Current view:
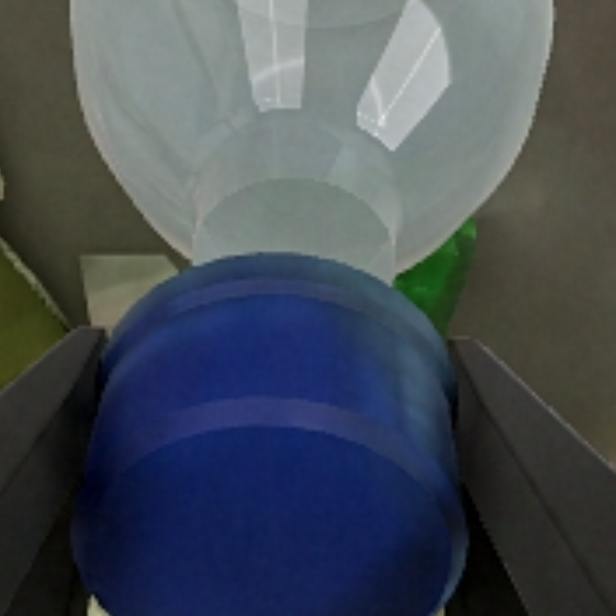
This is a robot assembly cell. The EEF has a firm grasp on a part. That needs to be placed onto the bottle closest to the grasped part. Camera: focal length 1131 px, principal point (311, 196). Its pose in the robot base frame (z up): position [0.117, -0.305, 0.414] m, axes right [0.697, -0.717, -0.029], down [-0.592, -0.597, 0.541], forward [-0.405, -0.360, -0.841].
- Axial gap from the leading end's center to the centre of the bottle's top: 33.2 mm

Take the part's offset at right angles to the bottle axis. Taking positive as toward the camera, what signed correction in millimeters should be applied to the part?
-7.6 mm

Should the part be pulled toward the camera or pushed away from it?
pushed
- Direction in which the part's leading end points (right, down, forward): [0.01, -0.51, 0.86]

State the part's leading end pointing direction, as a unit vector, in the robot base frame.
[-0.04, -0.01, -1.00]
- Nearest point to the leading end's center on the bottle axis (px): (279, 457)
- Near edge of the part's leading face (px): (287, 252)

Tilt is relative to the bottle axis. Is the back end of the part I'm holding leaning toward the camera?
Yes.

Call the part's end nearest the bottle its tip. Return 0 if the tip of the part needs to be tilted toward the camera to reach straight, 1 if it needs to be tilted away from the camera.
0
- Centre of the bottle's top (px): (293, 265)
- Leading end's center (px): (276, 402)
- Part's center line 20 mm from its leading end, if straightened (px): (263, 568)
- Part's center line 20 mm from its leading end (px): (268, 562)
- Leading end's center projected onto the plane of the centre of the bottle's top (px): (291, 215)

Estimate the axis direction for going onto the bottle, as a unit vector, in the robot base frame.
[0.00, 0.00, -1.00]

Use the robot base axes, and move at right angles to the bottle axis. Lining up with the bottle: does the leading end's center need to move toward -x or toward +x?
-x
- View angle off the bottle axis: 36°
